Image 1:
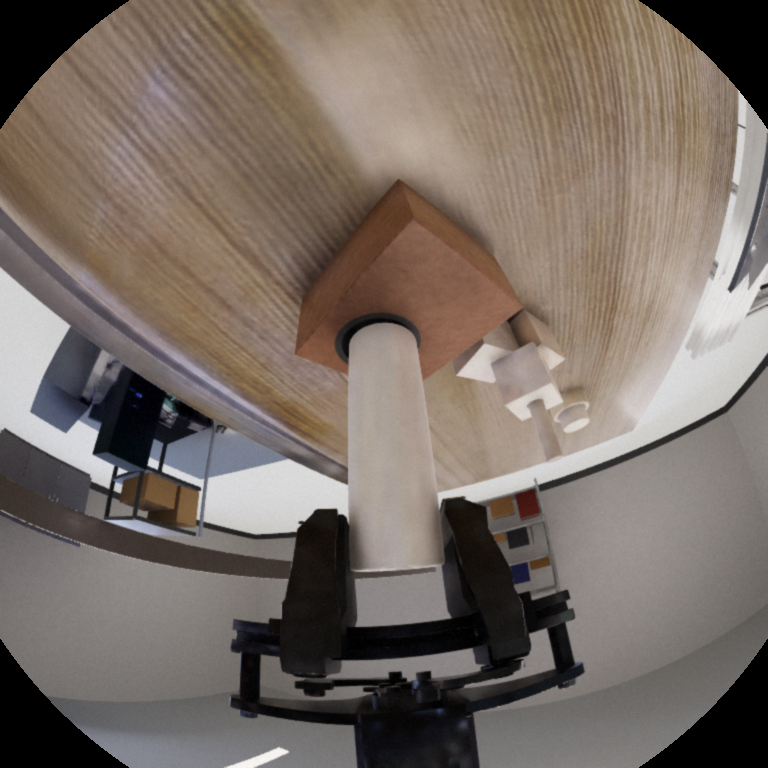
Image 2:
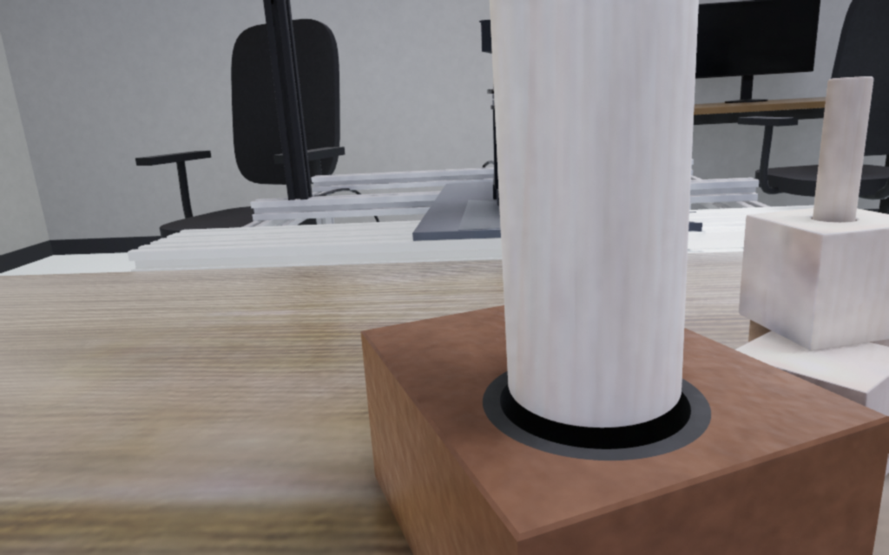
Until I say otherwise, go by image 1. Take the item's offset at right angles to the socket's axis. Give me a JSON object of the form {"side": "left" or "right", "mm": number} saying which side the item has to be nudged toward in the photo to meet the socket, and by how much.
{"side": "left", "mm": 2}

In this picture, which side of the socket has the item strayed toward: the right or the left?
It has strayed toward the right.

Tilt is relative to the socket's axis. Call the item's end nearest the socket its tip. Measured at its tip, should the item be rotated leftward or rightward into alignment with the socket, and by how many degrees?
Leftward, 2°

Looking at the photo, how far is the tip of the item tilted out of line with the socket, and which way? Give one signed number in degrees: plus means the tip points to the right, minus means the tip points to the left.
2°
